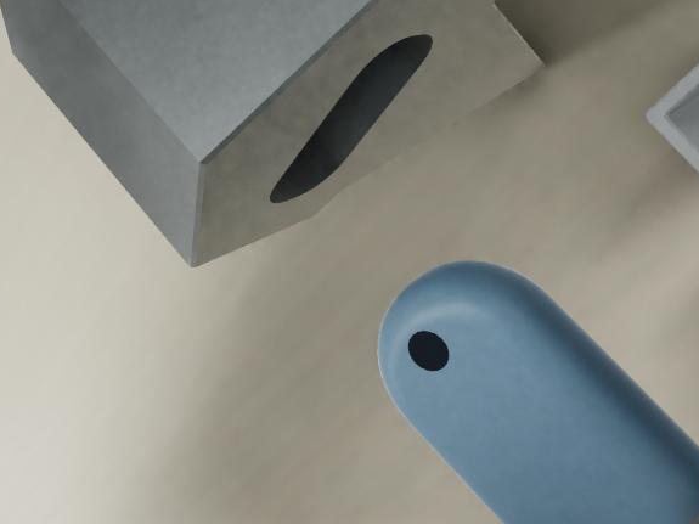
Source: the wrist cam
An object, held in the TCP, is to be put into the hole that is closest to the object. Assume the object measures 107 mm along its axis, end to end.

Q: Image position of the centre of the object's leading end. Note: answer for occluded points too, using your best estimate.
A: x=405, y=286

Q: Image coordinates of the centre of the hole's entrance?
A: x=349, y=123

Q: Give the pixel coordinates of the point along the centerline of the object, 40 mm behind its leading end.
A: x=594, y=484

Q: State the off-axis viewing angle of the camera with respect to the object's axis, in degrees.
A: 89.2 degrees

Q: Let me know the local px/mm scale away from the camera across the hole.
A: 1.9

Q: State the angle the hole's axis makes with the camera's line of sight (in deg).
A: 73.4 degrees

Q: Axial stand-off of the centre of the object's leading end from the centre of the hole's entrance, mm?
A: 24.5 mm

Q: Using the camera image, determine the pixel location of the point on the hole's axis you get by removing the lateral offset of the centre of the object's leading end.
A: x=456, y=239

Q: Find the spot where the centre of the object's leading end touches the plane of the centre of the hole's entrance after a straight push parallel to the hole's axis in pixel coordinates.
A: x=302, y=171

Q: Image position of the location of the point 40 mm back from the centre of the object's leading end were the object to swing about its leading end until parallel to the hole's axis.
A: x=592, y=495

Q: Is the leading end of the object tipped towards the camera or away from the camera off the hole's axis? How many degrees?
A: towards, 4.8 degrees

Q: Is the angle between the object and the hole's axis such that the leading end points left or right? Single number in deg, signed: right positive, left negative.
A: -1.6

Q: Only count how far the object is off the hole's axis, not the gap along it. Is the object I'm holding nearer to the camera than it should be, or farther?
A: It's farther than it should be.

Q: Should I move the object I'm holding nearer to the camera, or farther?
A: I should move it nearer.
